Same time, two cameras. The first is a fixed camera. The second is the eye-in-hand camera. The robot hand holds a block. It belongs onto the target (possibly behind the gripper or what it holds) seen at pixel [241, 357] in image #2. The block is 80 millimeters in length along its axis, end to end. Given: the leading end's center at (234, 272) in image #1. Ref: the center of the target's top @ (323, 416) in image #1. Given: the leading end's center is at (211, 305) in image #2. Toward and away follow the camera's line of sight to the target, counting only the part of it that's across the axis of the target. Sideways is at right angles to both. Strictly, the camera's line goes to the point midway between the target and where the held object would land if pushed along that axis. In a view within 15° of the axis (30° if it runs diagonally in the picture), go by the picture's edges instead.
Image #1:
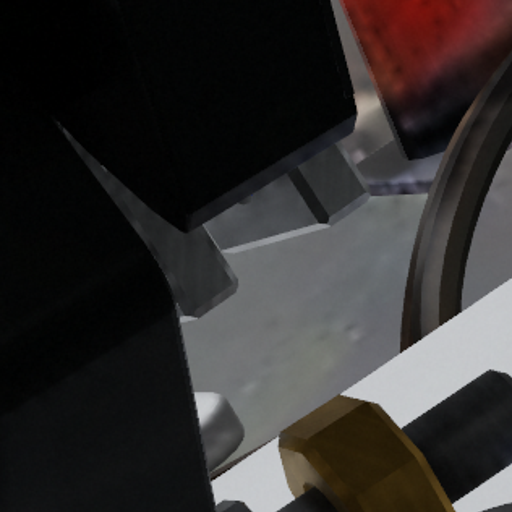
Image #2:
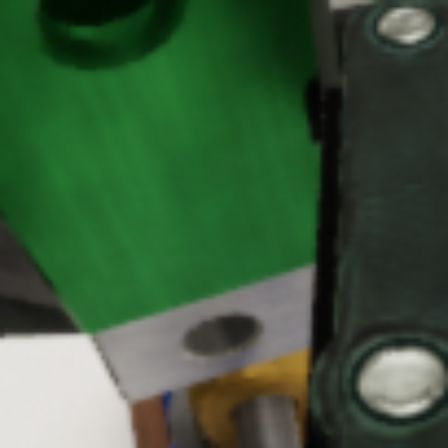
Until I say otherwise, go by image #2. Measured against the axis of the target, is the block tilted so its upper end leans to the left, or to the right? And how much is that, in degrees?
5° right

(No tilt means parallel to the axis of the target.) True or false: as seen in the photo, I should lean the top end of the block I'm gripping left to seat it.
True

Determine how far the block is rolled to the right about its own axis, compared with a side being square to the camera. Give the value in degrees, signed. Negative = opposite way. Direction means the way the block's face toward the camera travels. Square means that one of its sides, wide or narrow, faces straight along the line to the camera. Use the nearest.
-1
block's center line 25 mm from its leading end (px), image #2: (171, 187)
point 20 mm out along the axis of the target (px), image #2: (203, 285)
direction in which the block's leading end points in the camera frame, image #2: [0.18, 0.58, 0.79]
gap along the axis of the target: 14.8 mm
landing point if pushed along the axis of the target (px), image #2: (239, 356)
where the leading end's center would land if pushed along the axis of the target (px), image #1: (322, 418)
